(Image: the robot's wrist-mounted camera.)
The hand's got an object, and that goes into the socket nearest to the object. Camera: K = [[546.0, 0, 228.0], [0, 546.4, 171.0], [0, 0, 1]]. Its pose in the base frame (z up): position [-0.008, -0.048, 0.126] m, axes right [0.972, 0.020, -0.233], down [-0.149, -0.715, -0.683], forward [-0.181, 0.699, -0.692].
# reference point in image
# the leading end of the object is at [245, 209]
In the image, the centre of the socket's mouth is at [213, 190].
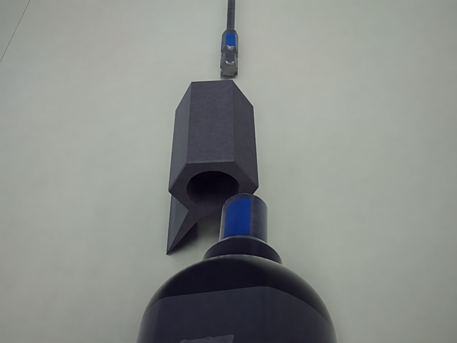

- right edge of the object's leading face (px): [268, 210]
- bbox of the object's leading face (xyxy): [222, 192, 268, 226]
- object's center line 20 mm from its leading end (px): [241, 278]
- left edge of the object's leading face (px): [222, 208]
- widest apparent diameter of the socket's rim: 54 px
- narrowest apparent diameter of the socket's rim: 37 px
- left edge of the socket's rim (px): [185, 190]
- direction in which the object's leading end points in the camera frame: [0.06, -0.62, 0.78]
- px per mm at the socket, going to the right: 3.8
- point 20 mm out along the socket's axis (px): [212, 252]
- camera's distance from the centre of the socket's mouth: 14.3 cm
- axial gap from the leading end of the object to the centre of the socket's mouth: 16.7 mm
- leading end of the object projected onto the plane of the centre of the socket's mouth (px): [242, 158]
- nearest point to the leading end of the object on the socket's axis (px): [212, 241]
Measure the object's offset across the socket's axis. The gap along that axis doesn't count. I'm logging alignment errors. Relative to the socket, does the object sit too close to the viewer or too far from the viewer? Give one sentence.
It sits too close to the viewer.
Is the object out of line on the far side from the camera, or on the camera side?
On the camera side, 11.4 mm.
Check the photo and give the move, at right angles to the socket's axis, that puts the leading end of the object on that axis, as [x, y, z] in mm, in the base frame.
[-10.0, -0.3, -9.4]
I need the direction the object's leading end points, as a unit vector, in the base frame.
[0.01, 0.99, -0.13]
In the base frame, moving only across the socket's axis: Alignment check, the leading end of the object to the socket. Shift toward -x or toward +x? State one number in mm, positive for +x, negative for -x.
-10.0
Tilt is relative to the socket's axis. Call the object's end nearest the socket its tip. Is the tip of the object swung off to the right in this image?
Yes.
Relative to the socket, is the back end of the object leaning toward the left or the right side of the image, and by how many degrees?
Toward the left side, 4 degrees
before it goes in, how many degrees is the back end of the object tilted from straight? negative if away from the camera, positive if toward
+7°
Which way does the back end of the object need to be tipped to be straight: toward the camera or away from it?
The back end needs to be tipped away from the camera.
